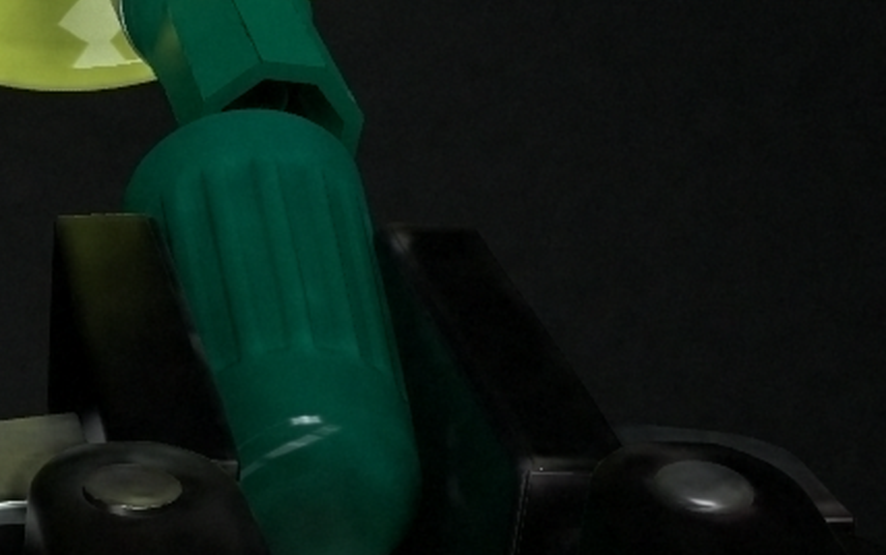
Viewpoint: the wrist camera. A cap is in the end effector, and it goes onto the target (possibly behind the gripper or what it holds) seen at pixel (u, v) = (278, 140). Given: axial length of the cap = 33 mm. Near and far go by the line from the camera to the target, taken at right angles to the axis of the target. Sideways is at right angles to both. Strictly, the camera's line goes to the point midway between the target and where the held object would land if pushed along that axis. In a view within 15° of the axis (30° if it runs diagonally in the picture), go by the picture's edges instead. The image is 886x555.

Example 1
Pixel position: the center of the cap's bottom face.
(239, 207)
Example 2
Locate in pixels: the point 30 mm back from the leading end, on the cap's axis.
(298, 491)
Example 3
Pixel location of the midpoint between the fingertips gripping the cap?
(242, 361)
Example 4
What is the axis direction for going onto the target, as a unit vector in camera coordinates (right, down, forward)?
[-0.02, -0.46, 0.89]
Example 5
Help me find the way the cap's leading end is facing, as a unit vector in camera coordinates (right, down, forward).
[0.00, -0.62, 0.78]
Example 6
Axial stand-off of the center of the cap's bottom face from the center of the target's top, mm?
9.5 mm
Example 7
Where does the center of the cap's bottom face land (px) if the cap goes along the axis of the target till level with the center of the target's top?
(218, 154)
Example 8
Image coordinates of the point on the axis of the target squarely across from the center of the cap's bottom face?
(301, 192)
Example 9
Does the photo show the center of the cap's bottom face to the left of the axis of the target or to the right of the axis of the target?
Left
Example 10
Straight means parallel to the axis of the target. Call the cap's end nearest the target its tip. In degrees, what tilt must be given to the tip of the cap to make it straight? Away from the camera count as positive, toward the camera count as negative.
+10°
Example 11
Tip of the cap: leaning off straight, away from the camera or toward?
Toward
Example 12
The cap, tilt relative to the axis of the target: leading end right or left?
Right
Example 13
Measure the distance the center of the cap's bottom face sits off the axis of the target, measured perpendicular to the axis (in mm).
4.5 mm
